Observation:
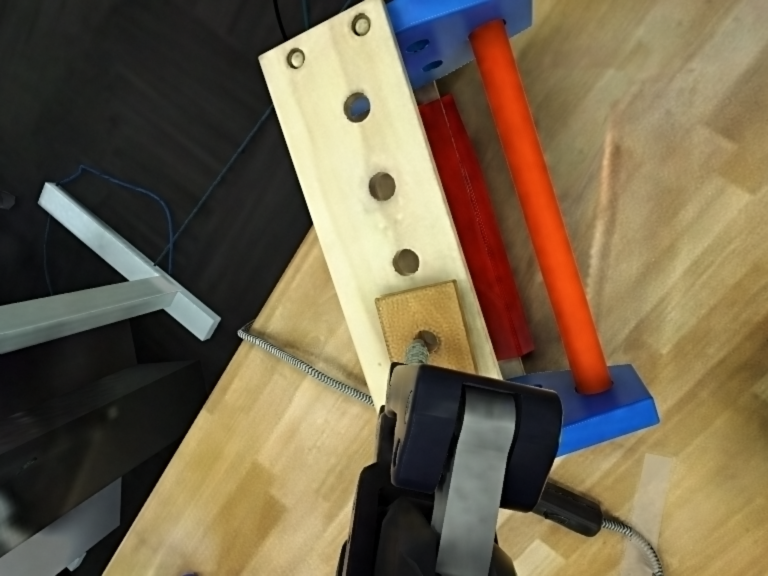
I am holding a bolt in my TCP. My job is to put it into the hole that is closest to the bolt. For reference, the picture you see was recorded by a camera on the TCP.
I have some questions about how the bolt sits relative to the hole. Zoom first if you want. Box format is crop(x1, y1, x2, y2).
crop(380, 260, 480, 360)
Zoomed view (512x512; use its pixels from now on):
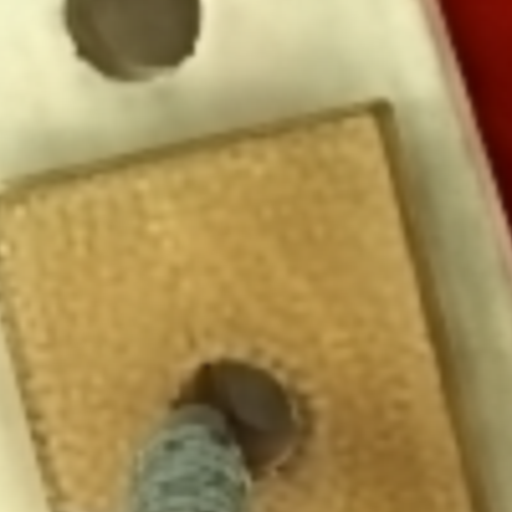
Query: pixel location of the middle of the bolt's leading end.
(196, 436)
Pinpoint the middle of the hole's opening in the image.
(233, 423)
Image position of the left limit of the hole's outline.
(171, 418)
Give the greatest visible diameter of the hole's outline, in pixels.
126 px
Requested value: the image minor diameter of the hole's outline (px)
118 px
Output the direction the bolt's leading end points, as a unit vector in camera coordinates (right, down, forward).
[0.13, -0.39, 0.91]
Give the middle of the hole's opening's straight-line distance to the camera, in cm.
23.9 cm
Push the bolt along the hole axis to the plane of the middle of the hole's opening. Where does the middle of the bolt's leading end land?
(213, 414)
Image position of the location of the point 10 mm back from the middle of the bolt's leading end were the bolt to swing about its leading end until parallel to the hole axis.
(171, 467)
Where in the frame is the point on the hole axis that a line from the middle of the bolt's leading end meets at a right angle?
(216, 445)
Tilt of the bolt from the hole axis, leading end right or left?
left
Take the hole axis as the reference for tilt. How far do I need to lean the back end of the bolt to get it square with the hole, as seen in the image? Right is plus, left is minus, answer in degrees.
-9°
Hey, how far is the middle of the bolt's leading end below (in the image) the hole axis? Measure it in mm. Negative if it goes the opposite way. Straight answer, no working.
-0.8
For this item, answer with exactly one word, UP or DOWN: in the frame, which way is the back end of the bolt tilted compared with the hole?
DOWN
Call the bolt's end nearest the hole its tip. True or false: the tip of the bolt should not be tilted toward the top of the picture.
True
